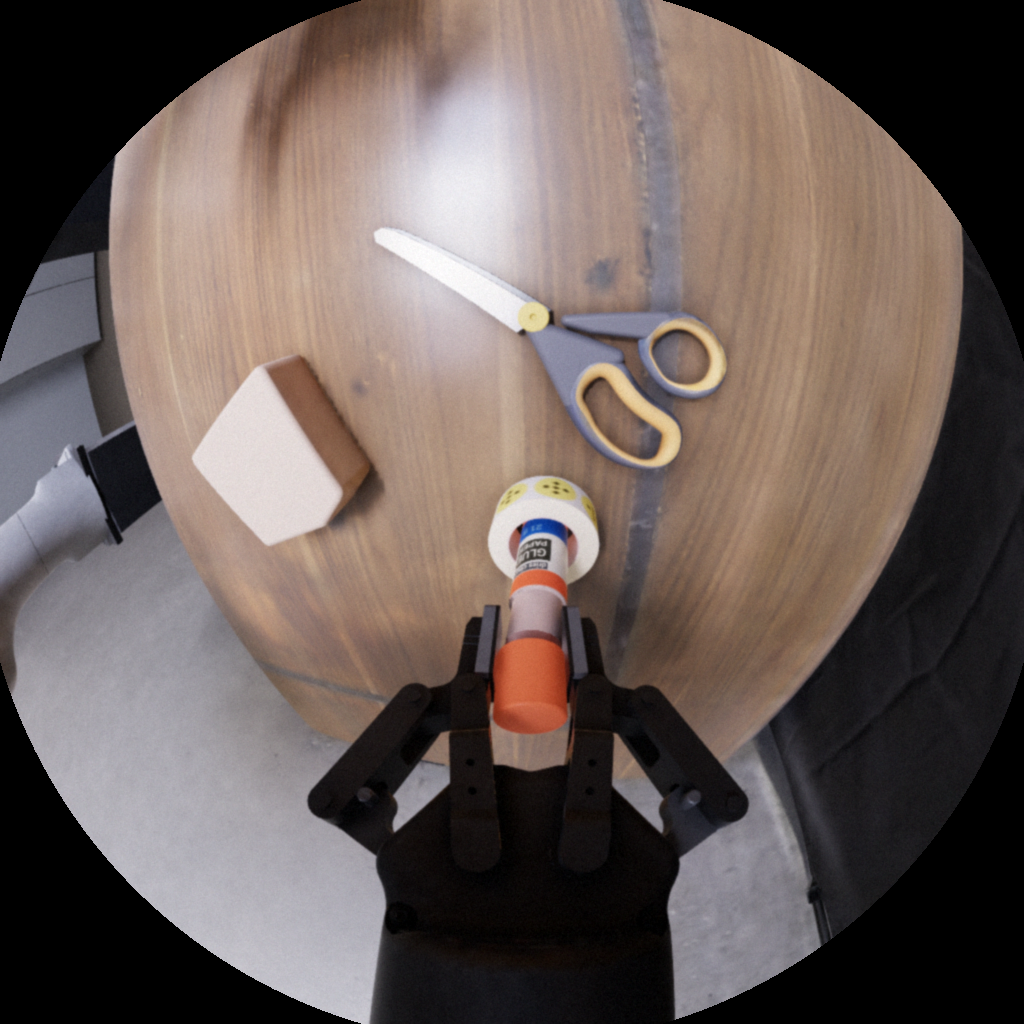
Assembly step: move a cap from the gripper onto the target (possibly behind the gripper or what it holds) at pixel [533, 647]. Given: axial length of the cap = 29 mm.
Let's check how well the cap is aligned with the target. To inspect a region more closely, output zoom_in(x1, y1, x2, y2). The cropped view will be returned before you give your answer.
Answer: zoom_in(460, 620, 610, 770)
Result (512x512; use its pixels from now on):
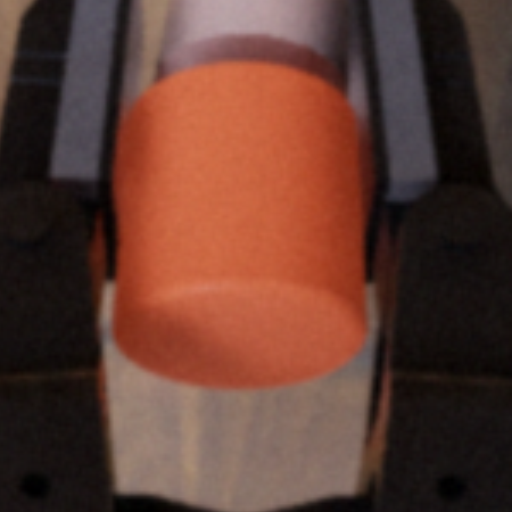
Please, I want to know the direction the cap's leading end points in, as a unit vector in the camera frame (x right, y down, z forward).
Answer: [0.04, -0.53, 0.85]
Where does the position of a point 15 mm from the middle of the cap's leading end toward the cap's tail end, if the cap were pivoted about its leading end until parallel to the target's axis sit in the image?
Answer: (229, 236)
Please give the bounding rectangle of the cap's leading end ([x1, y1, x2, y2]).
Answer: [127, 61, 356, 190]
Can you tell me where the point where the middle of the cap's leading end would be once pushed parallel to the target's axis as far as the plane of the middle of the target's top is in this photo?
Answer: (246, 86)
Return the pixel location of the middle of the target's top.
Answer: (250, 94)
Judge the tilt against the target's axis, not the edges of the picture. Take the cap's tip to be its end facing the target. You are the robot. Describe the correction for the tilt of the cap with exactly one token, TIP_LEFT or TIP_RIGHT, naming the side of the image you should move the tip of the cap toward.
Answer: TIP_RIGHT
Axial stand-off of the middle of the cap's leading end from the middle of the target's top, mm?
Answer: 7 mm
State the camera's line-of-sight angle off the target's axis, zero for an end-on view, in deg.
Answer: 52.9
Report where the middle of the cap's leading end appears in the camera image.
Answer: (241, 130)
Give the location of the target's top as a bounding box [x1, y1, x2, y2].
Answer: [153, 32, 348, 148]
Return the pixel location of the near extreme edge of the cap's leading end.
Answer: (249, 61)
